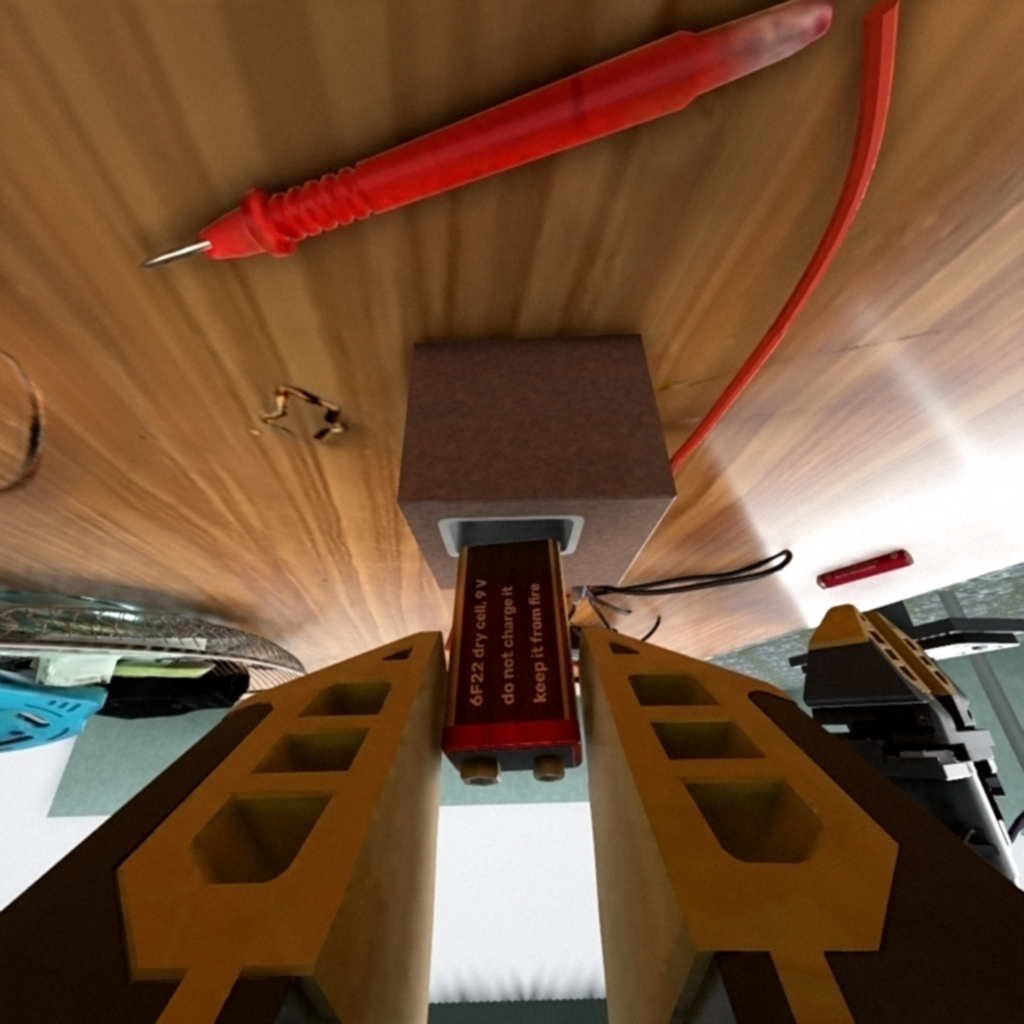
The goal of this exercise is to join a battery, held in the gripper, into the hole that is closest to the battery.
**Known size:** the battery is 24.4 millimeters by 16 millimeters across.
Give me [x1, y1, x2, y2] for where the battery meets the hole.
[300, 460, 670, 830]
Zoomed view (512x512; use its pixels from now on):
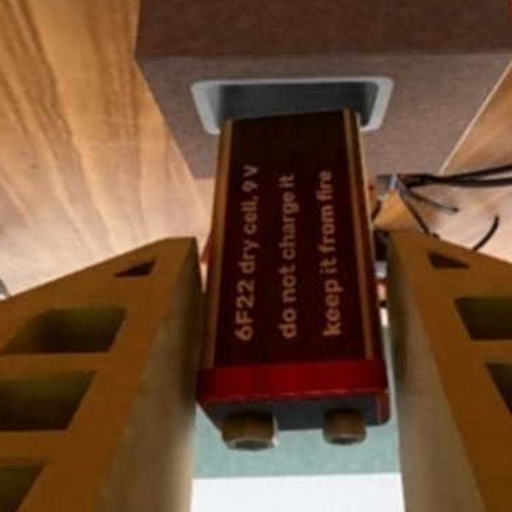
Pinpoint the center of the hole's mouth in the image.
(292, 108)
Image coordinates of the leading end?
(293, 138)
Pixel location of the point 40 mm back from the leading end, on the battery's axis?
(296, 372)
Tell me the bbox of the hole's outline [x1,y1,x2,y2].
[203, 80, 381, 132]
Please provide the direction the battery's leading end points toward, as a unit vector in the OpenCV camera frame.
[-0.01, -0.72, 0.70]
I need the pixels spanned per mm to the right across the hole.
5.7
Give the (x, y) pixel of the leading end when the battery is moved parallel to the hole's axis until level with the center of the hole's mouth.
(292, 122)
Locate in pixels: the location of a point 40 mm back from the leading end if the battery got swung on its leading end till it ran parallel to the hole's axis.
(299, 386)
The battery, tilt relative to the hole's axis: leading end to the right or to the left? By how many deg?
Right, 1 degree
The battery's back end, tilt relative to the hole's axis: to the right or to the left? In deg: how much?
Left, 1 degree
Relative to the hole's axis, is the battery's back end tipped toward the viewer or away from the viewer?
Toward
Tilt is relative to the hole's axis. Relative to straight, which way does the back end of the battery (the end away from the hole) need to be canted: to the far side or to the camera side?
Far side
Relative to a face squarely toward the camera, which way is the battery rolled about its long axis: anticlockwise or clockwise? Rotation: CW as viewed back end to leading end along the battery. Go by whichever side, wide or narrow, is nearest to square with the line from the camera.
Anticlockwise
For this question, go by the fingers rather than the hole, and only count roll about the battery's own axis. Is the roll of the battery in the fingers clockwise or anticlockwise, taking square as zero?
Anticlockwise
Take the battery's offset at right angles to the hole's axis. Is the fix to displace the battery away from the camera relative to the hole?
No
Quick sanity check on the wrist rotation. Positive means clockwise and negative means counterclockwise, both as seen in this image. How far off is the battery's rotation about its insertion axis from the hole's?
-7°
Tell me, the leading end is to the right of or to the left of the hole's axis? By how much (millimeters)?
Left, 0.1 mm
